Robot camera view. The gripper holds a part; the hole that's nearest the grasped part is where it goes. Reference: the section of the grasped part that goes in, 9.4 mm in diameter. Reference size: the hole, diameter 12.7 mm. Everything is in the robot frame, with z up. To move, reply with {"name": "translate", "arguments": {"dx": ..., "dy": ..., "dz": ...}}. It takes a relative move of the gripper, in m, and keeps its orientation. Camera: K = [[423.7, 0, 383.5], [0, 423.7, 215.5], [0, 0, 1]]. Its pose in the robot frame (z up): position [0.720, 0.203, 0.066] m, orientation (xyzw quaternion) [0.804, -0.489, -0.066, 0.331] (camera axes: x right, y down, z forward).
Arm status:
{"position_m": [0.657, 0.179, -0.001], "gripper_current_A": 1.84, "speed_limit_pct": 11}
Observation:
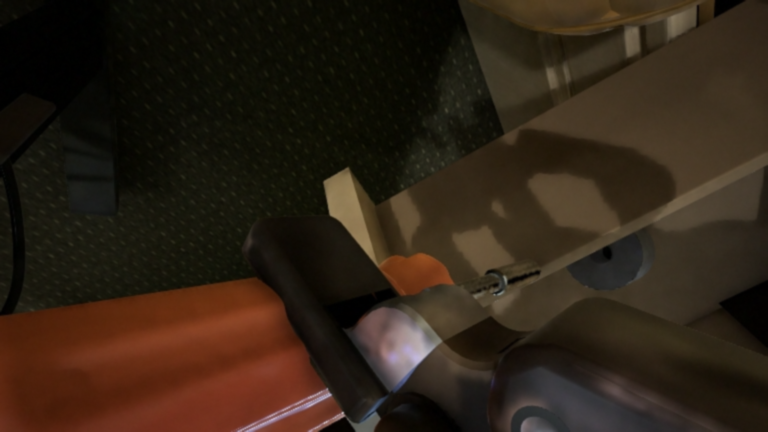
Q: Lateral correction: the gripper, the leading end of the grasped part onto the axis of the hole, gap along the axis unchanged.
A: {"name": "translate", "arguments": {"dx": 0.001, "dy": 0.000, "dz": 0.000}}
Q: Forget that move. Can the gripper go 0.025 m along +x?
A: {"name": "translate", "arguments": {"dx": 0.025, "dy": 0.000, "dz": 0.000}}
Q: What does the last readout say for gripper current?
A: 1.84 A
